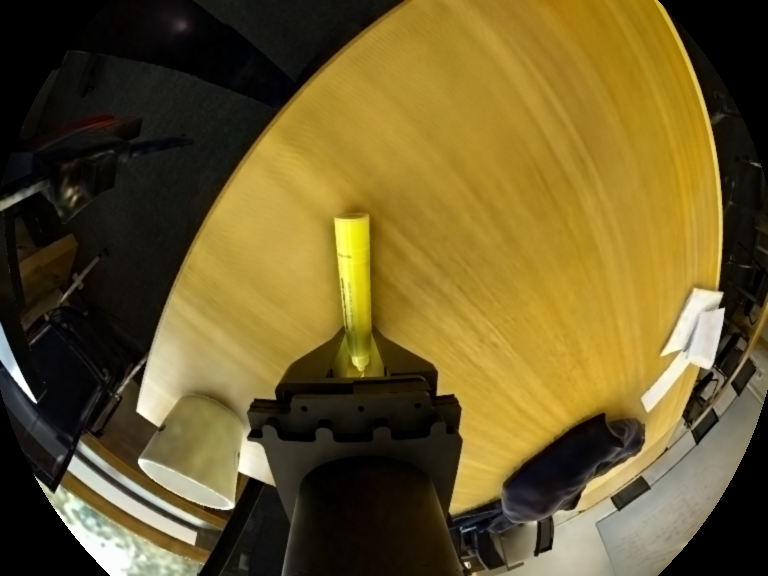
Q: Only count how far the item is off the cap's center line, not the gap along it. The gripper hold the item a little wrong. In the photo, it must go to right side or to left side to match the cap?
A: Left side

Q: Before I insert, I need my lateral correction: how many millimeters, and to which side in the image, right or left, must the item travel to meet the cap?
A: 6.4 mm, left

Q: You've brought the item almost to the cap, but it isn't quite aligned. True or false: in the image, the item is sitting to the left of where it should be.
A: False
